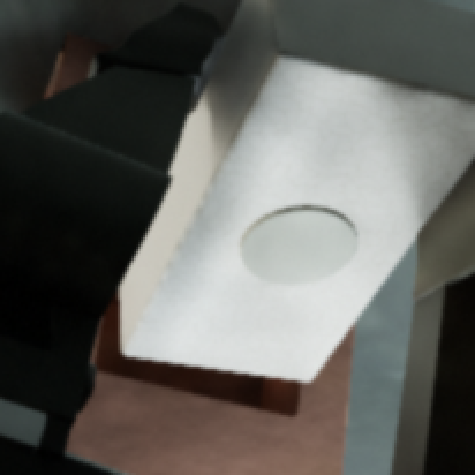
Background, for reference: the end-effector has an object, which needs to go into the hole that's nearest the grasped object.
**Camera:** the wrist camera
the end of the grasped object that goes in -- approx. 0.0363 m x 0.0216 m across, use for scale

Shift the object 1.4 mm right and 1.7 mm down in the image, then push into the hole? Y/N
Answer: No. That move goes the wrong way. Tilt the object's rear end 2.9° left and 14.5° down in the image, pivoting on its leading end. Roll it 7.4° clockwise, as seen from its rear end. Move the object 1.4 mm right and 1.7 mm up in the image. Then guide it straight in.
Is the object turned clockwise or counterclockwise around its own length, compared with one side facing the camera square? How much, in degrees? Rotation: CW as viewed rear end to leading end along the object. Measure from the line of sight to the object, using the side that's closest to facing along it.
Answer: Counterclockwise, 28.3°
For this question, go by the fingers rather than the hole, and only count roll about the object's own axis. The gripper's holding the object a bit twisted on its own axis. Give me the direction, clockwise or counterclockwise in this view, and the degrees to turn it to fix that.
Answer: Clockwise, 13.0°
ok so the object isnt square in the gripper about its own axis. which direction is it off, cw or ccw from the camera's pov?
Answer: ccw
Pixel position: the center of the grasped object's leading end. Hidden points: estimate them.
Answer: [213, 323]
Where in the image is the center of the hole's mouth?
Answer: [206, 333]
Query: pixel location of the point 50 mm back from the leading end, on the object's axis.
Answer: [324, 136]
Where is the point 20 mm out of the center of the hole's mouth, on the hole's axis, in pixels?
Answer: [240, 292]
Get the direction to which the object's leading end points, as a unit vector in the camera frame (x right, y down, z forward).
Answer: [-0.37, 0.61, 0.70]
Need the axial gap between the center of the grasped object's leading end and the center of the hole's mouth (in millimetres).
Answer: 9.1 mm
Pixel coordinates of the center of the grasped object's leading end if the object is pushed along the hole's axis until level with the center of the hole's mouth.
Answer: [199, 340]
